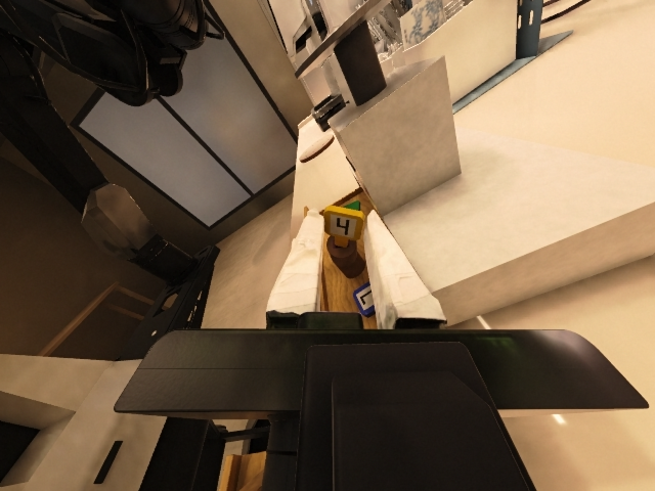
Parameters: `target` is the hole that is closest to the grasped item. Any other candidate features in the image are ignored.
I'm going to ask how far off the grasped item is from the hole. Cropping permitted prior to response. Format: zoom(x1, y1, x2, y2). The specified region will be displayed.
zoom(290, 170, 400, 280)
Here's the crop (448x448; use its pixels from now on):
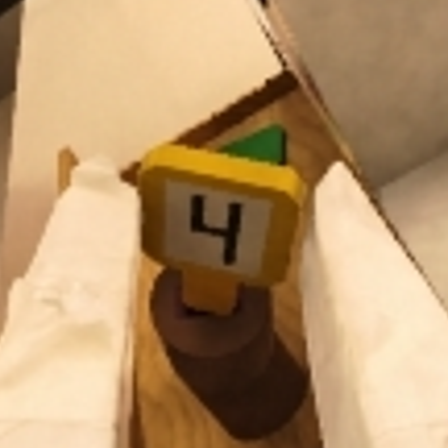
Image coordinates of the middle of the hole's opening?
(209, 299)
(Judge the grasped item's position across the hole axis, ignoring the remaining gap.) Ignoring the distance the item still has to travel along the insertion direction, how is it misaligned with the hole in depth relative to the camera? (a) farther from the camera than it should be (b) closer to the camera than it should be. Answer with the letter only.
b
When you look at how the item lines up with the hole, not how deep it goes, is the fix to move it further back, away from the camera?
Yes
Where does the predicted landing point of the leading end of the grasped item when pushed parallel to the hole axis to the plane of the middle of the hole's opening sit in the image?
(209, 309)
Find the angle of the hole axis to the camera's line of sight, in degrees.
23
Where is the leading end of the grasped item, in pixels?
(208, 305)
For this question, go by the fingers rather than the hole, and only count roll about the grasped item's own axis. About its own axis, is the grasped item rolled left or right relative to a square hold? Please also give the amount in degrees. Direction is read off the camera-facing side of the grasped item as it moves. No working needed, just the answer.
16 degrees left
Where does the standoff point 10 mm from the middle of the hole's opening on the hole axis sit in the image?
(204, 278)
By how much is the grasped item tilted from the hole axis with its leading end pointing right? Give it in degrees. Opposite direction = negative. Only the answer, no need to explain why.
-10
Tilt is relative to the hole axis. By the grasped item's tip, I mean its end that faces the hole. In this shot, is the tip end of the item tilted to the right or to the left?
It's tilted to the left.
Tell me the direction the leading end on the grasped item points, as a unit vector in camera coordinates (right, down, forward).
[0.00, 0.55, 0.84]
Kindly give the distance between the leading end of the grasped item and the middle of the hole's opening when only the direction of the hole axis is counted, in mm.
2.2
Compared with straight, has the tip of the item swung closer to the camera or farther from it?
closer
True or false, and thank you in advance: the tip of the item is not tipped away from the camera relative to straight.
True
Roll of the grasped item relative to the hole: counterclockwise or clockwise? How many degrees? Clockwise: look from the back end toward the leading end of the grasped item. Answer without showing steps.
17 degrees clockwise
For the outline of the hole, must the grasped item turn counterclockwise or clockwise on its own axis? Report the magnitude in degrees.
17 degrees counterclockwise
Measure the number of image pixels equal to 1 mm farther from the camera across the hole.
4.6
